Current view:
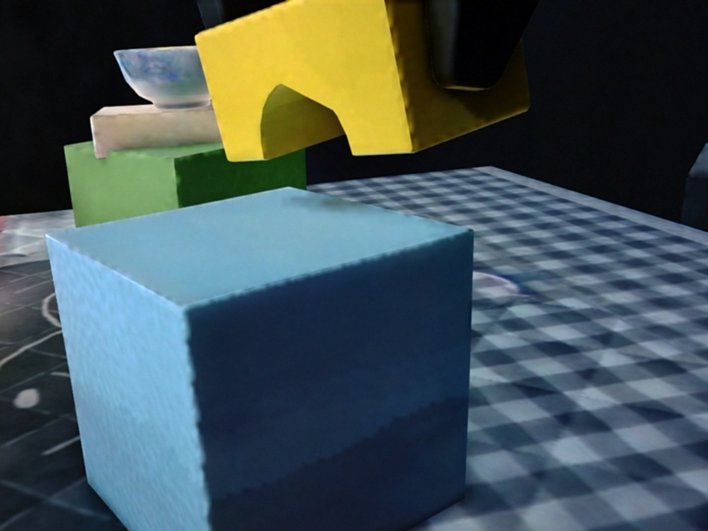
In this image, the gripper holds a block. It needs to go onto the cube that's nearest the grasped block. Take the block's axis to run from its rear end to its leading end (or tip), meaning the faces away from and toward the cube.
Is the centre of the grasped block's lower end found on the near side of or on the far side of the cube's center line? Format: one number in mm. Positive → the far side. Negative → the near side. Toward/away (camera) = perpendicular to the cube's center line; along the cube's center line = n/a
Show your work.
Leading end at [362, 139], cube at [250, 230]
Gap along the axis ≈ 15.0 mm
Pushed straight on, it lands at [363, 214]
Its miss has a component of 10.0 px to the far side
Scale that way ≈ 1.25 px/mm
Offset = 10.0 / 1.25 = 8.0 mm
So: 8.0
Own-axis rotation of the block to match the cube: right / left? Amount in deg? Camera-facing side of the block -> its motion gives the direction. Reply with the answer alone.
right, 1°
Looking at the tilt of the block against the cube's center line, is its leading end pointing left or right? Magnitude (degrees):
right, 11°
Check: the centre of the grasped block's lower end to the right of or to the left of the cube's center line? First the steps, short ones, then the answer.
Leading end at [362, 139], cube at [250, 230]
Gap along the axis ≈ 15.0 mm
Pushed straight on, it lands at [363, 214]
Its miss has a component of 113.9 px right
Scale that way ≈ 5.07 px/mm
Offset = 113.9 / 5.07 = 22.5 mm
So: right
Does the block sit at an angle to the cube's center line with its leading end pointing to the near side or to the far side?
near side
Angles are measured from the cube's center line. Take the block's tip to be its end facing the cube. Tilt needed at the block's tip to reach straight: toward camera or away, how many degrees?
Away, 2°
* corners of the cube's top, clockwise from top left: [42, 231], [289, 185], [476, 228], [181, 309]
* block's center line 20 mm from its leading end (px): [339, 33]
